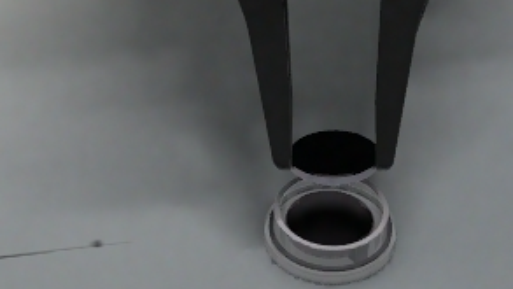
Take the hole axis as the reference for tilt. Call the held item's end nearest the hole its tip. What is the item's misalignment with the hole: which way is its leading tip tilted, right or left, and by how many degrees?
Right, 3 degrees

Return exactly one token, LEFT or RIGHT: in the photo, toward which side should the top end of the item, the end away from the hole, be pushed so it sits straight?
RIGHT

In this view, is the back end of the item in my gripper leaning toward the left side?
Yes

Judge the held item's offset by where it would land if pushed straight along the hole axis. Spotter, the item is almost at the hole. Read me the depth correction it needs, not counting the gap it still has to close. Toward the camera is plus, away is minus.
+2.4 mm

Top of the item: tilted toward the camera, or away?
Away
